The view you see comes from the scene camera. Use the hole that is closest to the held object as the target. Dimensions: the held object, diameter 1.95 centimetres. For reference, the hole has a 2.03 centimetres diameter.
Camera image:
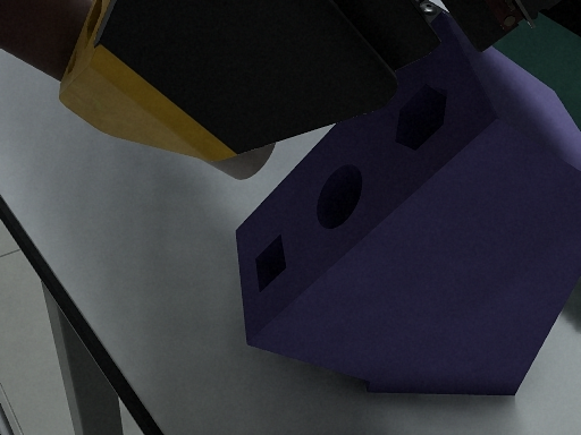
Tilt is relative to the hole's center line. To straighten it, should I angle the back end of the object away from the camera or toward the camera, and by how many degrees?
Away from the camera, 3 degrees
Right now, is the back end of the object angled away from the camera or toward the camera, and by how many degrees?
Toward the camera, 3 degrees
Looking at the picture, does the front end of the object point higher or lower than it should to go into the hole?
lower
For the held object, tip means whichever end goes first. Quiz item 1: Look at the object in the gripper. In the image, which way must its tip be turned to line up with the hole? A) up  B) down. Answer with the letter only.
A
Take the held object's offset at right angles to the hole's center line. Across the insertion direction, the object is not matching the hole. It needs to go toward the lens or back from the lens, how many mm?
Back from the lens, 1 mm.
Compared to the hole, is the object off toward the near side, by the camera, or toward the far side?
Toward the near side, 1 mm.
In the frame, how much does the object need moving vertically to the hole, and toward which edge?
2 mm, toward the bottom edge
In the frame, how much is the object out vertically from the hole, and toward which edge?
2 mm, toward the top edge
